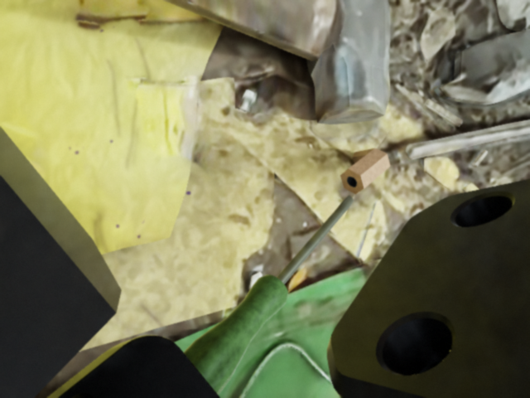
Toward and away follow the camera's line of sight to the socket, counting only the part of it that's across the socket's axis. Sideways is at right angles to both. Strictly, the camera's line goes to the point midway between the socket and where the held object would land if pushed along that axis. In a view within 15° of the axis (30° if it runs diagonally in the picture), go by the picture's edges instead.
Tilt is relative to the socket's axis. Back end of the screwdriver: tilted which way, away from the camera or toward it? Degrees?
Toward the camera, 2°

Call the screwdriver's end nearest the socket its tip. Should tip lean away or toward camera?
toward

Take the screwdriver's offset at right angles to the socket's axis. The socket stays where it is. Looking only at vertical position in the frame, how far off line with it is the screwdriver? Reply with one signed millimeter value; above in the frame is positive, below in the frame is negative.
-7 mm

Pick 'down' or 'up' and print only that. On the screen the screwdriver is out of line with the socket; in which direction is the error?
down

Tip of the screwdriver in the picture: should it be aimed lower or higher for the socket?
lower

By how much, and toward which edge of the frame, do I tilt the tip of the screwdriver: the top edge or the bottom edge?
6° toward the bottom edge

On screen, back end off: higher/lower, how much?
Lower, 6°
